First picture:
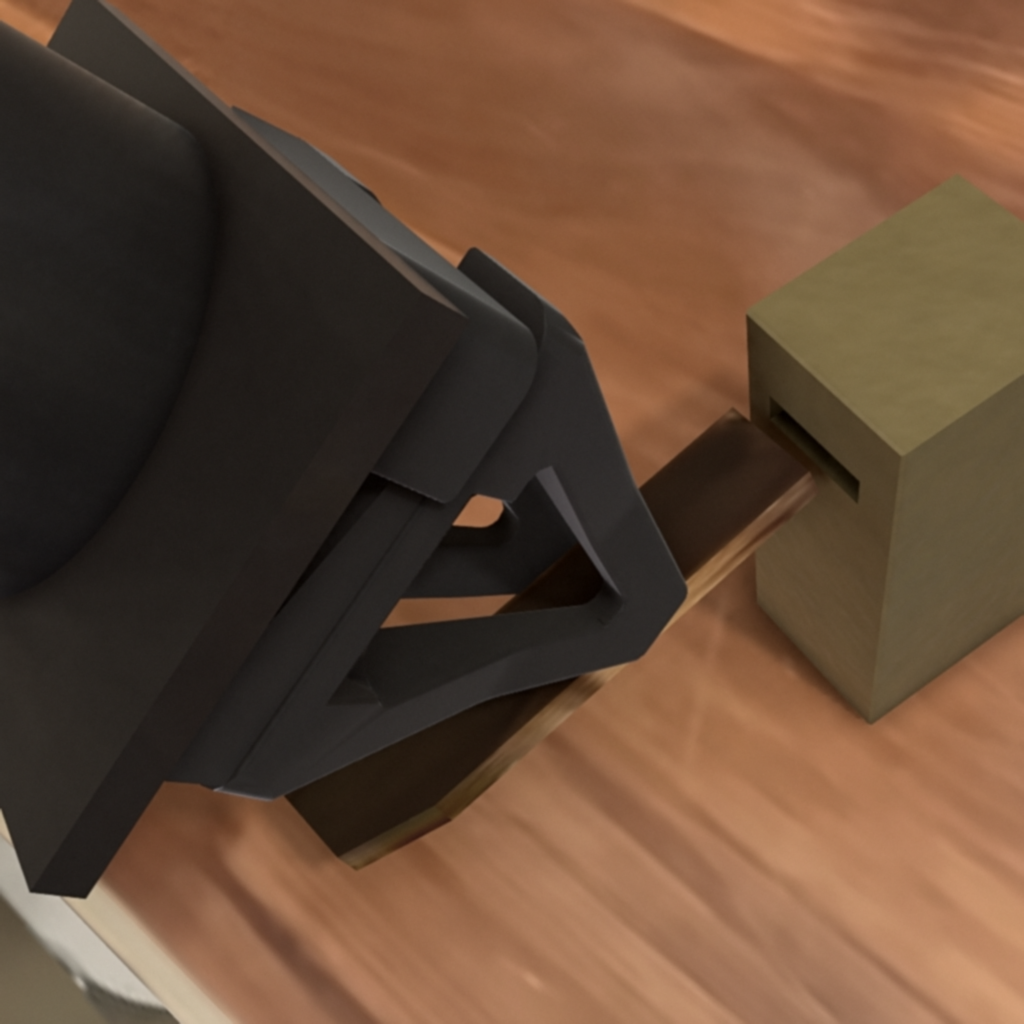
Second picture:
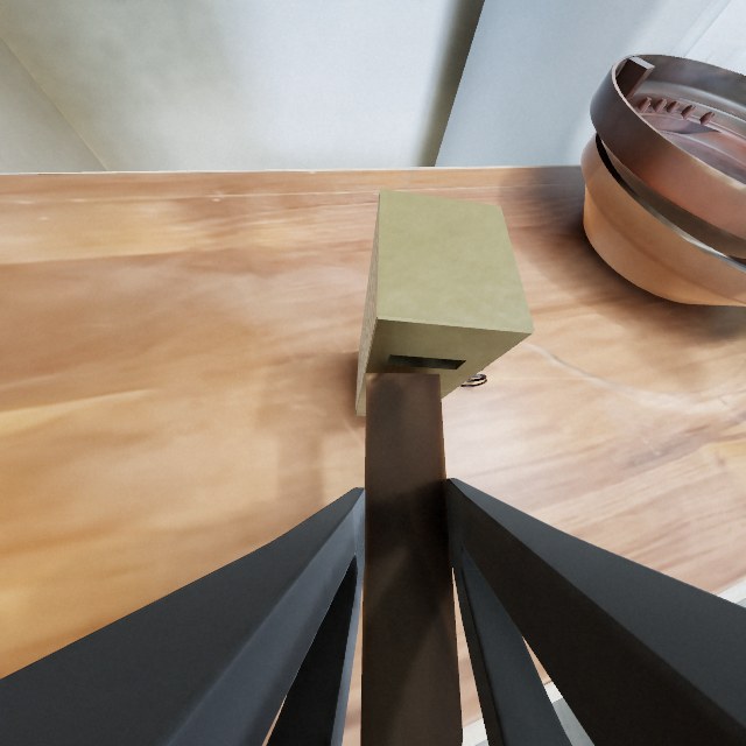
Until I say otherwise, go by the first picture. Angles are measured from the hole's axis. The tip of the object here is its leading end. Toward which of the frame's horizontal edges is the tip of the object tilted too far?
Toward the top edge

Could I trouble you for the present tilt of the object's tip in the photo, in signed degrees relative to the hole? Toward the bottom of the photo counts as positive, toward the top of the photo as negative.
-7.1°

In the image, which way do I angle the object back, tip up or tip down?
Tip down

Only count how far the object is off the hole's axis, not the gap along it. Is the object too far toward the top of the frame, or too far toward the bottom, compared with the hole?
Too far toward the top

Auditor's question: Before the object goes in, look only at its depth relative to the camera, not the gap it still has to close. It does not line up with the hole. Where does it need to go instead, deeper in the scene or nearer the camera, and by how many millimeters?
Nearer the camera, 6 mm

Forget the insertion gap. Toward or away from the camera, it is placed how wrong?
Too far away from the camera

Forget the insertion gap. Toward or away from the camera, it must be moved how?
Toward the camera

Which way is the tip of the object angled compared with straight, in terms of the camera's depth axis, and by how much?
Toward the camera, 8.3°
